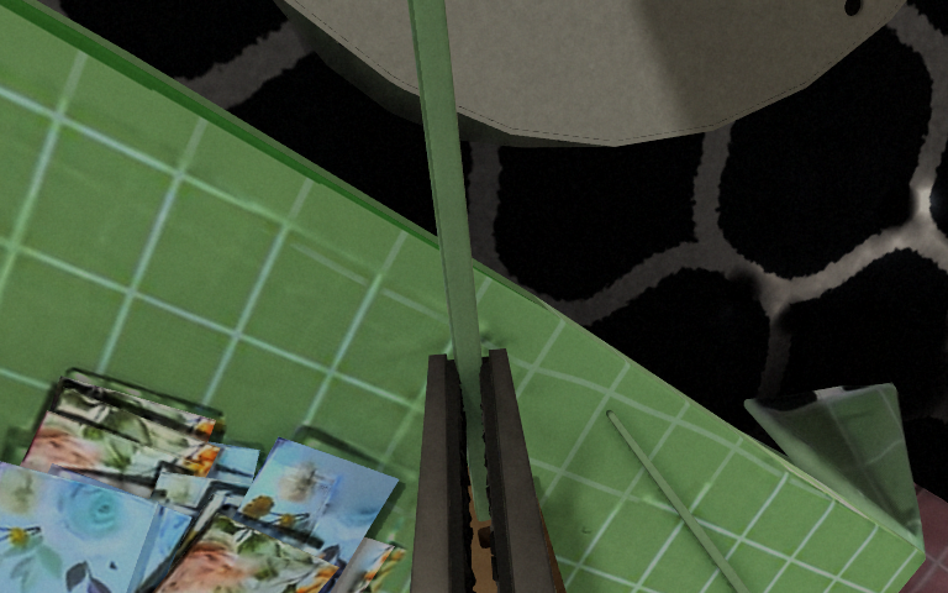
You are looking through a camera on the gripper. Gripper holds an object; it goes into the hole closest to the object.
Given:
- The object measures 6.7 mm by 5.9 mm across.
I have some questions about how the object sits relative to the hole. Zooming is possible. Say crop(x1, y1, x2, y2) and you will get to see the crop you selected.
crop(410, 443, 560, 593)
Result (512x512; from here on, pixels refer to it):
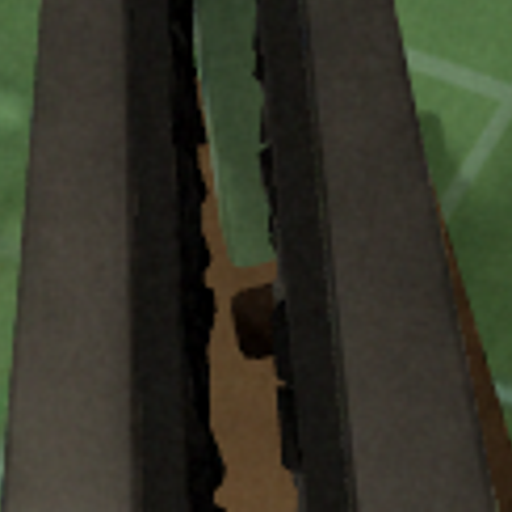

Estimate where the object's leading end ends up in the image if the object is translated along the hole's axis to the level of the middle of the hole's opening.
[267, 345]

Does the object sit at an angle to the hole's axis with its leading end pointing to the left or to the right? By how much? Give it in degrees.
1° right

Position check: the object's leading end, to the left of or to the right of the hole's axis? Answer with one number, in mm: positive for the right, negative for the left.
-0.6

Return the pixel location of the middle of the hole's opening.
[270, 319]

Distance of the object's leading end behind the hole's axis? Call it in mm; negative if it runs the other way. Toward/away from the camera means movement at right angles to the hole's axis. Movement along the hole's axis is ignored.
-2.8

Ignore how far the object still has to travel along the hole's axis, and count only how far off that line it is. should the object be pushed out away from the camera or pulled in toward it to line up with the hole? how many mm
pushed out away from the camera, 2.8 mm

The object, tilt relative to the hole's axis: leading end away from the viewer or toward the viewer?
Toward

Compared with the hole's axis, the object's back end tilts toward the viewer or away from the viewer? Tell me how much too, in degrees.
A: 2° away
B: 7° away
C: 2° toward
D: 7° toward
A

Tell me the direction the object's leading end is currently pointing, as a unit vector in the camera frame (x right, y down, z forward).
[0.06, 0.71, 0.70]

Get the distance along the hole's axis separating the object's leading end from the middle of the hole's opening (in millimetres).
31.2

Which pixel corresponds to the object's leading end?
[258, 237]

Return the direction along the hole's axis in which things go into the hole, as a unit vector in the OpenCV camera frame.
[0.05, 0.69, 0.72]

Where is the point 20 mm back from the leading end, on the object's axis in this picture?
[247, 143]
